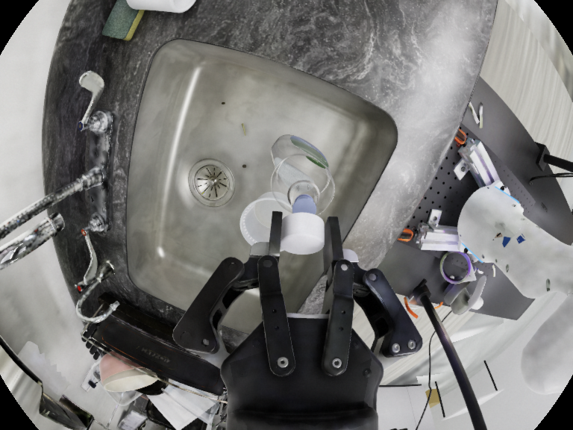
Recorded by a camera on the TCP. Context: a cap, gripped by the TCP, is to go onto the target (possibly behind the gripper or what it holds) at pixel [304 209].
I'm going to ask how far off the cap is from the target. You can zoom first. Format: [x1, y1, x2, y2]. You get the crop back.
[260, 170, 360, 270]
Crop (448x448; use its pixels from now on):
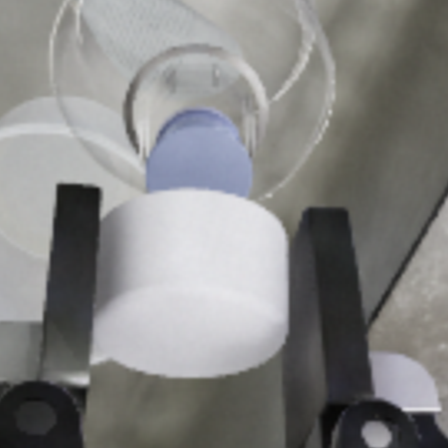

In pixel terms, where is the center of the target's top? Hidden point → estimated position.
(198, 176)

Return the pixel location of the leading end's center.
(190, 243)

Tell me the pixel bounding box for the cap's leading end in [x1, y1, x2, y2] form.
[93, 188, 285, 289]

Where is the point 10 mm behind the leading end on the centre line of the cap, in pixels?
(188, 296)

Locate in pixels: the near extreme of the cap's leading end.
(184, 188)

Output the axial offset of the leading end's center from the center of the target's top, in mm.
27.3 mm

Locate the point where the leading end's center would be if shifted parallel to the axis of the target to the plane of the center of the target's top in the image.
(188, 175)

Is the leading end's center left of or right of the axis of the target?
left

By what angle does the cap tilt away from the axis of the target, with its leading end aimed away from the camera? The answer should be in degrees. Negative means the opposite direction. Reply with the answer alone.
-31
